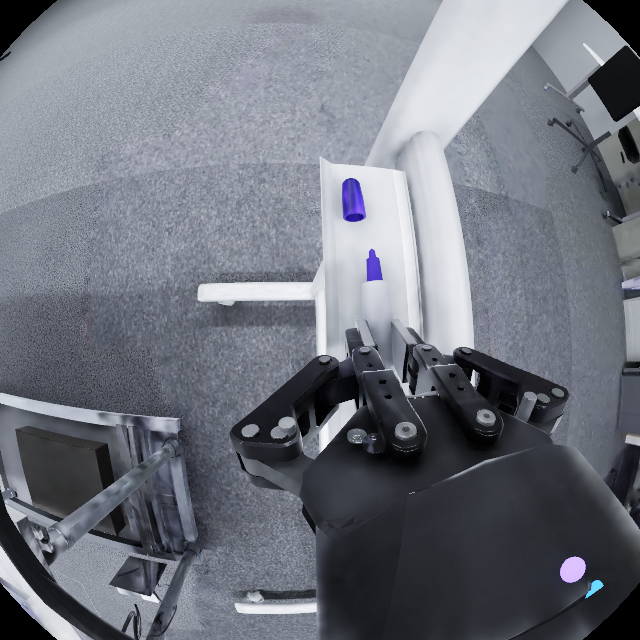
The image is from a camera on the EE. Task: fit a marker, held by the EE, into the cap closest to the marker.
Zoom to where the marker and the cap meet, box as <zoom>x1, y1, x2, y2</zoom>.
<zoom>320, 170, 440, 290</zoom>
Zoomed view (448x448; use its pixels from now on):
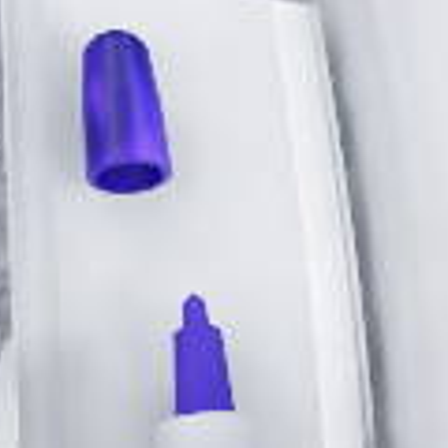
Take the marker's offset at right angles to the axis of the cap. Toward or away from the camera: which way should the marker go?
Away from the camera
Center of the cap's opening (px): (129, 177)
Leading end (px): (192, 291)
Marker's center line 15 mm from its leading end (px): (201, 378)
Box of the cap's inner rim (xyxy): [95, 162, 163, 191]
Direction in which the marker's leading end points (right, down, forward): [-0.06, -0.99, 0.08]
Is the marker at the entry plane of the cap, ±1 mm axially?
No
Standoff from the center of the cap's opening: 23.3 mm
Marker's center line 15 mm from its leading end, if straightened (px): (201, 378)
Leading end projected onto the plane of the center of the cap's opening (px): (178, 165)
